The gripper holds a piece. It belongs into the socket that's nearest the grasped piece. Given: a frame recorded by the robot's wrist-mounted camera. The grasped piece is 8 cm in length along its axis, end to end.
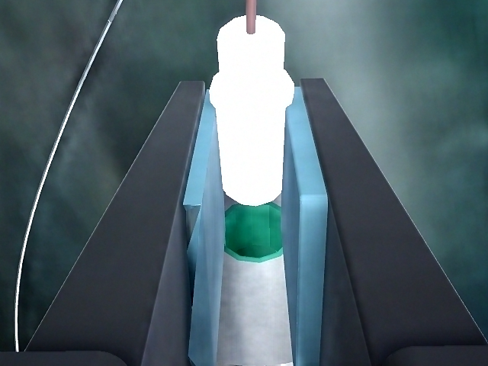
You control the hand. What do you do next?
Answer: Swing the piece's back end 6° to the far side, pivoting on its leading end. Move the piece 3.5 mm to the near side. Then push it straight in.
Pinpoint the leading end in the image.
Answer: [253, 187]
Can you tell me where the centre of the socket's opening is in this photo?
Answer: [255, 229]
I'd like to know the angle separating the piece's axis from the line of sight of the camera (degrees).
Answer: 38°
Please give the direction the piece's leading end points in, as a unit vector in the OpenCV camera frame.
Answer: [0.03, 0.63, 0.78]
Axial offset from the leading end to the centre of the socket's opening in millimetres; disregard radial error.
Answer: 8.2 mm
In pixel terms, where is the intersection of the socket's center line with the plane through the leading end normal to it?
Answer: [254, 201]
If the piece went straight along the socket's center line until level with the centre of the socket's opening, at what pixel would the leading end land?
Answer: [254, 216]
